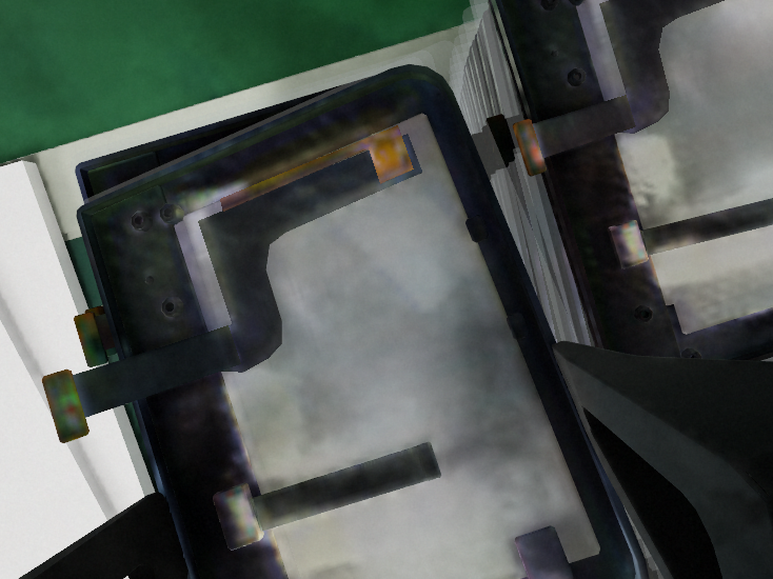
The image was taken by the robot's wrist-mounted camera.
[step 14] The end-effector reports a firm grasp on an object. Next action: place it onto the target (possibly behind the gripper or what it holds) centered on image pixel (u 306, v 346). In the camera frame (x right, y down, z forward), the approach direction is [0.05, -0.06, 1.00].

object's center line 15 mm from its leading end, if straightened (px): (337, 402)
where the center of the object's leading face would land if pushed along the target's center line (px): (355, 368)

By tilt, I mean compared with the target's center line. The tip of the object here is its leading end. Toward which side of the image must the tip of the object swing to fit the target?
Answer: Left

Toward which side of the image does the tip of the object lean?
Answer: Right

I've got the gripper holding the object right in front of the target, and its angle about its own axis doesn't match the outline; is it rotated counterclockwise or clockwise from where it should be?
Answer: It's rotated 6° counterclockwise from where it should be.
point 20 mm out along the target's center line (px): (288, 361)

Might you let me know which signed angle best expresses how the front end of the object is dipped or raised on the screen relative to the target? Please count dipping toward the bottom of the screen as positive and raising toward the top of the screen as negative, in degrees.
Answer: +8°

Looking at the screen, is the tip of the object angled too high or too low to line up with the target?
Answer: Too low

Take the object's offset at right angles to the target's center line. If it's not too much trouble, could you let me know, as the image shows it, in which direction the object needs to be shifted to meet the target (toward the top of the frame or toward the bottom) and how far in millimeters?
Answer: Toward the top of the frame, 5.5 mm

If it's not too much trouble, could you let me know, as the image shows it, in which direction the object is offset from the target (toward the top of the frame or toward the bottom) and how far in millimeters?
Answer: Toward the bottom of the frame, 5.5 mm
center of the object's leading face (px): (346, 384)
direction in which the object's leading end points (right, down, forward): [0.17, 0.09, 0.98]
